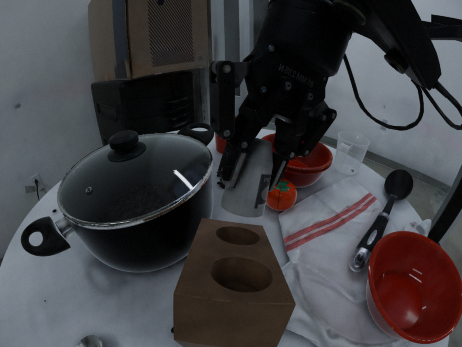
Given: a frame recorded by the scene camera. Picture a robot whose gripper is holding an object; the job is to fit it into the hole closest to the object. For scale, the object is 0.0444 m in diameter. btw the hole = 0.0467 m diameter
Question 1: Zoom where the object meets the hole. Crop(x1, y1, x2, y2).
crop(110, 110, 300, 300)
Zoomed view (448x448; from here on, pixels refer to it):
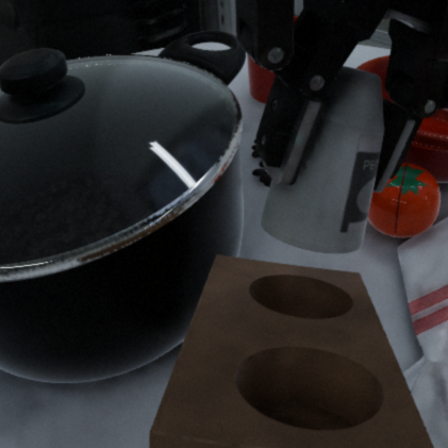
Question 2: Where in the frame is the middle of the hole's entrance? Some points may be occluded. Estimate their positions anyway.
(301, 294)
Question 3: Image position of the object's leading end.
(311, 232)
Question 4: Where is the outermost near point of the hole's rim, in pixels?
(297, 317)
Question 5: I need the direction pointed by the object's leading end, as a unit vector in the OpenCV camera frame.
[-0.20, 0.96, 0.17]
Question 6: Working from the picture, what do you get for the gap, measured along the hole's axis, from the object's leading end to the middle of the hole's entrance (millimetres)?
29.4
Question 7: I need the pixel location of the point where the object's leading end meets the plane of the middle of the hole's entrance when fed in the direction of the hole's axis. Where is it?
(301, 294)
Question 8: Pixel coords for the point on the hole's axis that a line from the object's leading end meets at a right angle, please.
(311, 232)
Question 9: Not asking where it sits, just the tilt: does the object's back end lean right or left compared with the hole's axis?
Right
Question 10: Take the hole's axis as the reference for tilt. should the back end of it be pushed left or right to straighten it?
left
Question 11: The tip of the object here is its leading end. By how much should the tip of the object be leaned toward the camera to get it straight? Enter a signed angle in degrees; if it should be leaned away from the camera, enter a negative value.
2.9°
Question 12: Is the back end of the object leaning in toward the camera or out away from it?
toward
